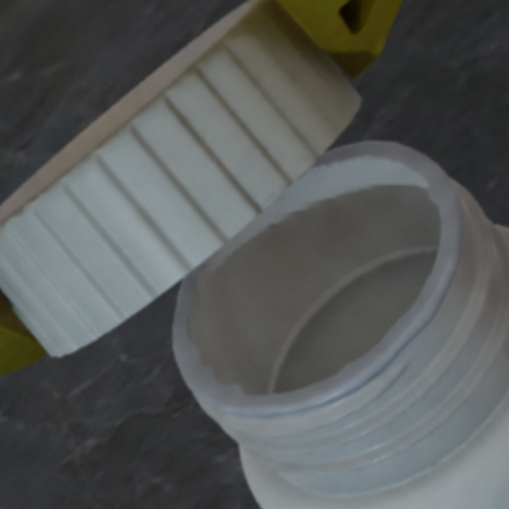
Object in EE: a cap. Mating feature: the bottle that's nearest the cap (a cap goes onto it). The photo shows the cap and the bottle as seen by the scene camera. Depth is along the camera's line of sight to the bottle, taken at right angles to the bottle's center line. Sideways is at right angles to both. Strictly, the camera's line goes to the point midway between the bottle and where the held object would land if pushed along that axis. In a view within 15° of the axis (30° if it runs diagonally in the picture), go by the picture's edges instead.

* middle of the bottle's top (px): [309, 271]
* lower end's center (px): [204, 226]
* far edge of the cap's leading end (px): [187, 212]
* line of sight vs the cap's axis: 83.1°

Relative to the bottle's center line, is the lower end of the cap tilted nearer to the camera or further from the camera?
nearer

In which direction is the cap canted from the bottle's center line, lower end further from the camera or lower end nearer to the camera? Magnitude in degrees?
29.6° nearer
